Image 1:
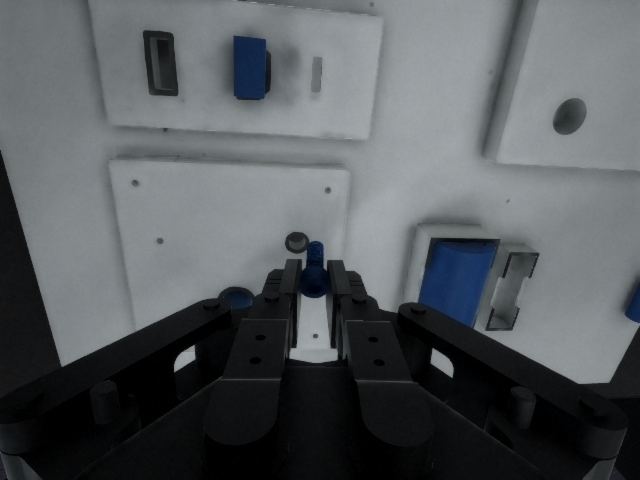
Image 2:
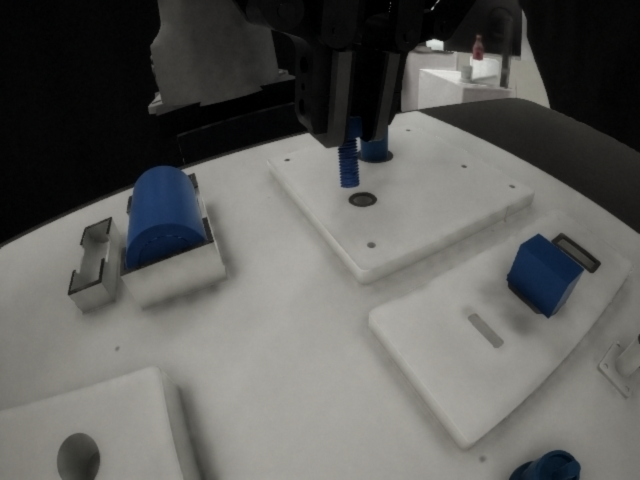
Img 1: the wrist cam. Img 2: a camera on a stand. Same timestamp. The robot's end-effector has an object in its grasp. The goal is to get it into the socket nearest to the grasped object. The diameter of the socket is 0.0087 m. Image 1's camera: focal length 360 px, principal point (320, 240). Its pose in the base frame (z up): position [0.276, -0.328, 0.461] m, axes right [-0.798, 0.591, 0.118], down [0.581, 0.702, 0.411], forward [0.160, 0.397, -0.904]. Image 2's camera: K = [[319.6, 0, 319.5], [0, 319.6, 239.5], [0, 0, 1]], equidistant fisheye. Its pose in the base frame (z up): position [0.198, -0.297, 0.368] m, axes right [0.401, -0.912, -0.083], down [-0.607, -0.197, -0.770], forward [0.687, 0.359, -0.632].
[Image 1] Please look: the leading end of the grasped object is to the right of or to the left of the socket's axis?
right

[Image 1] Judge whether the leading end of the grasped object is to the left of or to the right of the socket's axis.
right

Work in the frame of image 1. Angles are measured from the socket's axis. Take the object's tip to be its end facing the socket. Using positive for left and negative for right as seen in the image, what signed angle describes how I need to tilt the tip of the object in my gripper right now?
9.7°

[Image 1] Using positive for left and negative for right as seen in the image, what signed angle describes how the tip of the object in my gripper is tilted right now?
-9.7°

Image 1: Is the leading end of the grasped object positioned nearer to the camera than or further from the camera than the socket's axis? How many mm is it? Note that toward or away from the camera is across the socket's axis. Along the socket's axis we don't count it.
nearer, 1 mm

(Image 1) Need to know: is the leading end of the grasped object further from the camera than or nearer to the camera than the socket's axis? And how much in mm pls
nearer, 1 mm

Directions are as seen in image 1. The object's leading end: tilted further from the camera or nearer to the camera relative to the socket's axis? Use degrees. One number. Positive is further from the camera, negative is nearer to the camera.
-12.9

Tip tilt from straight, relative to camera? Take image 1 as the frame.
12.9° toward the camera.

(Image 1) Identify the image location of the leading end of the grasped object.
(315, 246)

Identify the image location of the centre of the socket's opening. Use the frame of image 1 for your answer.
(297, 242)

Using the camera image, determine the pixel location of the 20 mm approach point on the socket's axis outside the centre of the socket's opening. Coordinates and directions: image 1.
(299, 260)

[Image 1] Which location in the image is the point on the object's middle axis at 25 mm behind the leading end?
(313, 282)

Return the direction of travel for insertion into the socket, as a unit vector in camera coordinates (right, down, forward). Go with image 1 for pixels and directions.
[-0.12, -0.41, 0.90]

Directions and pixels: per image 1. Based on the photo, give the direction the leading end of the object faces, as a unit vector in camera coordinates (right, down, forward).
[0.02, -0.62, 0.78]

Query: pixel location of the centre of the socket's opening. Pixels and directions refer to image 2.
(362, 199)

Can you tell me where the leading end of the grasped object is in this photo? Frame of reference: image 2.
(350, 185)

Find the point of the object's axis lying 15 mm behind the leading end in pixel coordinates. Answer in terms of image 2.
(347, 150)

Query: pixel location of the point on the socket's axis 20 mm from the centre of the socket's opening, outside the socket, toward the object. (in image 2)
(362, 159)

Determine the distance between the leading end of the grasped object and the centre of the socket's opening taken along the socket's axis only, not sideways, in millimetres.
11 mm

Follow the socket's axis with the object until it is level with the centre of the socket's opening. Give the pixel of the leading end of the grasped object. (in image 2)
(350, 207)

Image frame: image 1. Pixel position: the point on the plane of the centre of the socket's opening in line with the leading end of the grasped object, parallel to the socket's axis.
(313, 237)
